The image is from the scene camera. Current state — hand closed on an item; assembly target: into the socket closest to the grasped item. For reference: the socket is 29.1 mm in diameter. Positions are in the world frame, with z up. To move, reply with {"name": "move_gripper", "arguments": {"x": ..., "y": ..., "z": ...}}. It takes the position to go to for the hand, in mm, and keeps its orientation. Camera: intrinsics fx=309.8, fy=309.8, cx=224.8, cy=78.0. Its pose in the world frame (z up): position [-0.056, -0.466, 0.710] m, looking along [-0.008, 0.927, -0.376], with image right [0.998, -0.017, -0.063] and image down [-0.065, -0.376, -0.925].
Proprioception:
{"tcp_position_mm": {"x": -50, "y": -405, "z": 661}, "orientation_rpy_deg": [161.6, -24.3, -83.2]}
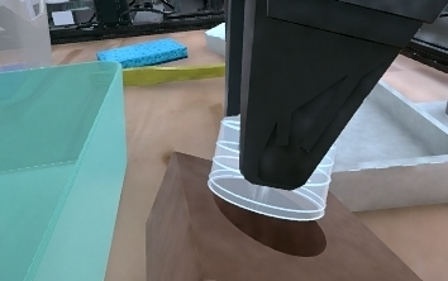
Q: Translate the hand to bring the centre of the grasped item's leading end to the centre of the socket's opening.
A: {"name": "move_gripper", "arguments": {"x": -49, "y": -405, "z": 656}}
